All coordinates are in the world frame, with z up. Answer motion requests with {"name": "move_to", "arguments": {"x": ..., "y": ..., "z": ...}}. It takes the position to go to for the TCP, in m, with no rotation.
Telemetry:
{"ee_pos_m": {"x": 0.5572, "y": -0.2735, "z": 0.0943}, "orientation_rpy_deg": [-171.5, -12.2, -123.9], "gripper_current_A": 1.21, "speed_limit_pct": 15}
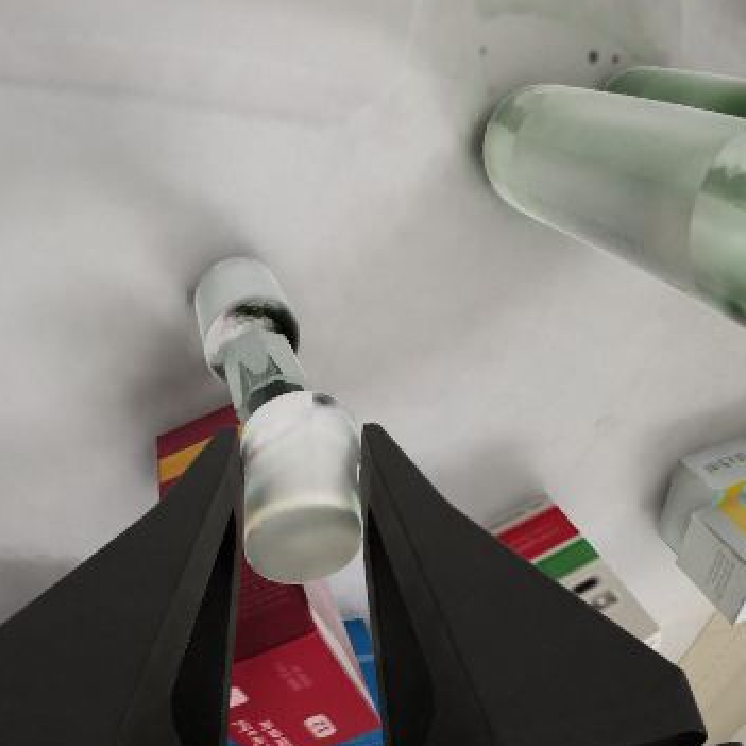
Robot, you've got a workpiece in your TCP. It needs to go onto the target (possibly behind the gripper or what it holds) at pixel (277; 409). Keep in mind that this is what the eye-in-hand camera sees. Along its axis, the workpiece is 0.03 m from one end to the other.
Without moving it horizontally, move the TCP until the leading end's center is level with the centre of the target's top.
{"name": "move_to", "arguments": {"x": 0.5572, "y": -0.2735, "z": 0.0775}}
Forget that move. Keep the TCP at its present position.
{"name": "move_to", "arguments": {"x": 0.5572, "y": -0.2735, "z": 0.0943}}
